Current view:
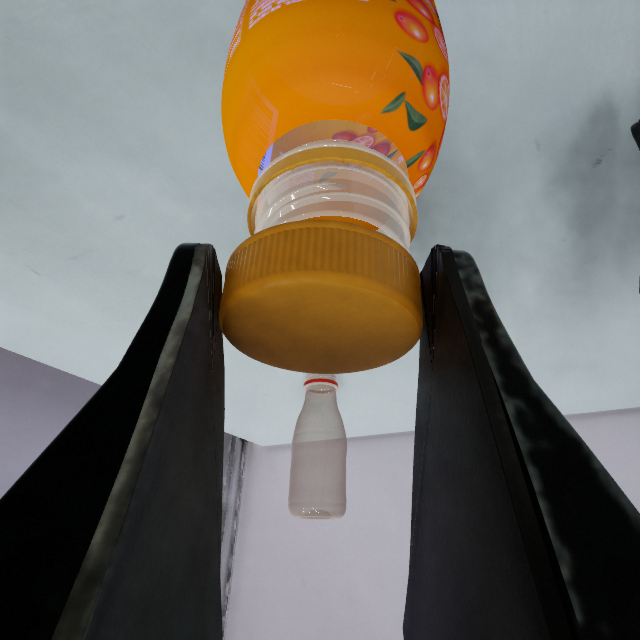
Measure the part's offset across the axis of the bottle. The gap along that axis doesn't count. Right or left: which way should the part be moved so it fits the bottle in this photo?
right

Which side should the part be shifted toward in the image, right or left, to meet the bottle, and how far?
Right, 1.8 mm

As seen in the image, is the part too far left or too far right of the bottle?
Too far left

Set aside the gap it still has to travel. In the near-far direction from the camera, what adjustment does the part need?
Move it farther from the camera.

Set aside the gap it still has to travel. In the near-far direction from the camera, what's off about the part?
It's too near the camera.
